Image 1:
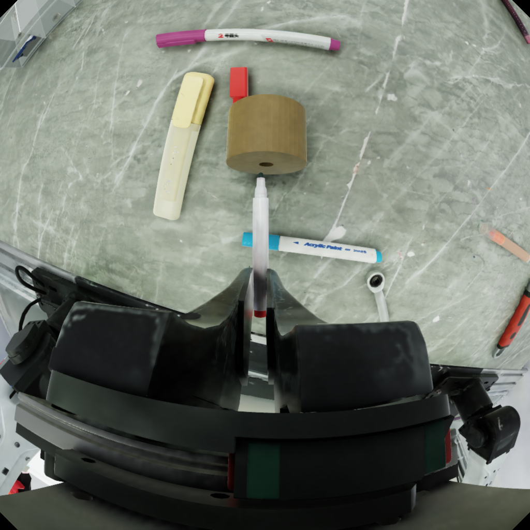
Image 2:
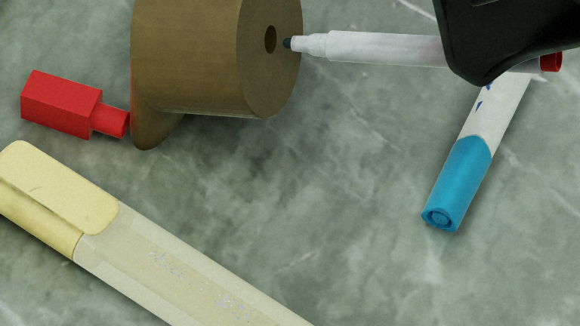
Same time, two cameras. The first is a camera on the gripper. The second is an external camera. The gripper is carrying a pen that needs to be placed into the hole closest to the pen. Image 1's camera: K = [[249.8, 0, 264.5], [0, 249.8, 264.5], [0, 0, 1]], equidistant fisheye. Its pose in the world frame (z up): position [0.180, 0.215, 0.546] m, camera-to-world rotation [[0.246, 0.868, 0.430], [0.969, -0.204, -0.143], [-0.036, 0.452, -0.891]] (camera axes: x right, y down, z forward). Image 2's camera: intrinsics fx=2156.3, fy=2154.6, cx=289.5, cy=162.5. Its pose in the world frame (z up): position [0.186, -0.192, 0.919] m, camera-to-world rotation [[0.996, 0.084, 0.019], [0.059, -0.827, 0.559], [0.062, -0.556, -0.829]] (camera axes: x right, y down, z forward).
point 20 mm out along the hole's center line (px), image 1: (265, 196)
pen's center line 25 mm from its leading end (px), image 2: (359, 47)
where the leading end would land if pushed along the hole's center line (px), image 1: (261, 163)
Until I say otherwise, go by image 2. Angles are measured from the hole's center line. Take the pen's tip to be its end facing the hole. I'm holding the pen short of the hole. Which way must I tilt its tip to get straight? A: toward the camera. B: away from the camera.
B
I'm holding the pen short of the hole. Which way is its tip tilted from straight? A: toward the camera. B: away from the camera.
A
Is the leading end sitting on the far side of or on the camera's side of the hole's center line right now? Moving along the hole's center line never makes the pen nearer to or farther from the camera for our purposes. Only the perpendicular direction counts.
camera's side
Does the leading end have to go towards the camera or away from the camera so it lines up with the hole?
away
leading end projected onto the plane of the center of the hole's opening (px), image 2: (265, 41)
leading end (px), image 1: (260, 172)
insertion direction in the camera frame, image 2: [-0.91, -0.07, 0.41]
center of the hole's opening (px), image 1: (266, 164)
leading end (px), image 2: (282, 42)
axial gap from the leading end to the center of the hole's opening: 5.9 mm
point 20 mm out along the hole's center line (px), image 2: (330, 42)
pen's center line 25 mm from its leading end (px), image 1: (260, 213)
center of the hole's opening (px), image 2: (270, 39)
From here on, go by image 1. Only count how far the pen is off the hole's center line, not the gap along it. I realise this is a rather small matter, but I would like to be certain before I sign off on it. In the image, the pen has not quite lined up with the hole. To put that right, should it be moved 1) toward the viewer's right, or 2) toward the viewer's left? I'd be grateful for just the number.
1
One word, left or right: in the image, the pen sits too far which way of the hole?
left
